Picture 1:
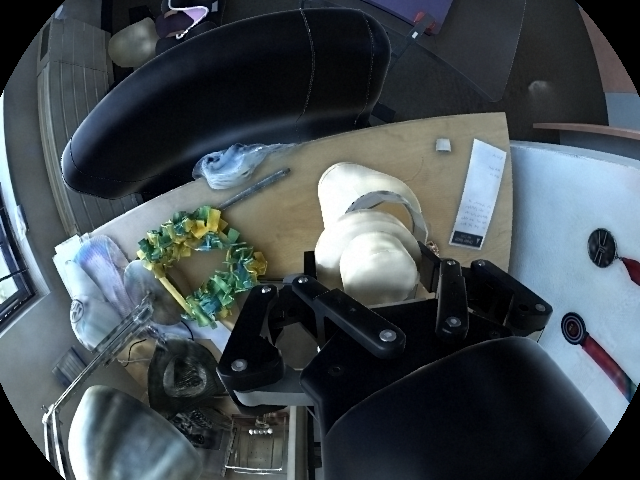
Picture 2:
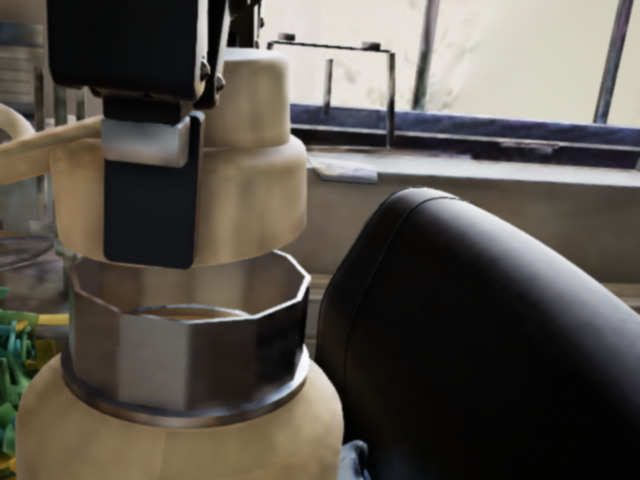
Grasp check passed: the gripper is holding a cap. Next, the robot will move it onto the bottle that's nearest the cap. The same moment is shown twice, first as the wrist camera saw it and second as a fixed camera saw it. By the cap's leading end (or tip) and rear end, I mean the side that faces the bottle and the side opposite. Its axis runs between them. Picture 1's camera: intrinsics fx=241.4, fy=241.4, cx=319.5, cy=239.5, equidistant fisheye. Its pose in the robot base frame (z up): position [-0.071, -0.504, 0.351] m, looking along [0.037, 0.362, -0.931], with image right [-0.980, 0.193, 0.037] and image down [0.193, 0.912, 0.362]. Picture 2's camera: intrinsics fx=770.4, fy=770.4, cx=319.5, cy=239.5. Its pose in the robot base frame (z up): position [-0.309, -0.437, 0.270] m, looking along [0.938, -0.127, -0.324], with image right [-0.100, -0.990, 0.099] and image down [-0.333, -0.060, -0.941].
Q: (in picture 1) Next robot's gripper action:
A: Swing the cap's rear end 5 degrees toward the top of the picture, pivoting on its leading end. Move the cap 20 mm to the right and 7 mm toward the top of the picture. Then push it straight on.
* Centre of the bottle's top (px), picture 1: (389, 241)
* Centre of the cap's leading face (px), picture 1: (363, 255)
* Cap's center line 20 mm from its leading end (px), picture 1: (370, 270)
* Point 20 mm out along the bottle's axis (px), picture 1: (398, 253)
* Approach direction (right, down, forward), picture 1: [-0.04, -0.36, 0.93]
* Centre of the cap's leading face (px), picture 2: (185, 225)
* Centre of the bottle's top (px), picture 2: (192, 271)
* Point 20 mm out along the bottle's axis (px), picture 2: (195, 199)
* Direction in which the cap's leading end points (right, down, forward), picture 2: [-0.01, 0.95, 0.32]
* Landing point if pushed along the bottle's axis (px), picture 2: (184, 243)
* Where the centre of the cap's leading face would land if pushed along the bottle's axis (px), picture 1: (362, 251)
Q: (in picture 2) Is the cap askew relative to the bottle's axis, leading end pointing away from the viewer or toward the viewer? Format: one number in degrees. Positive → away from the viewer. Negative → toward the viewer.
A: -1
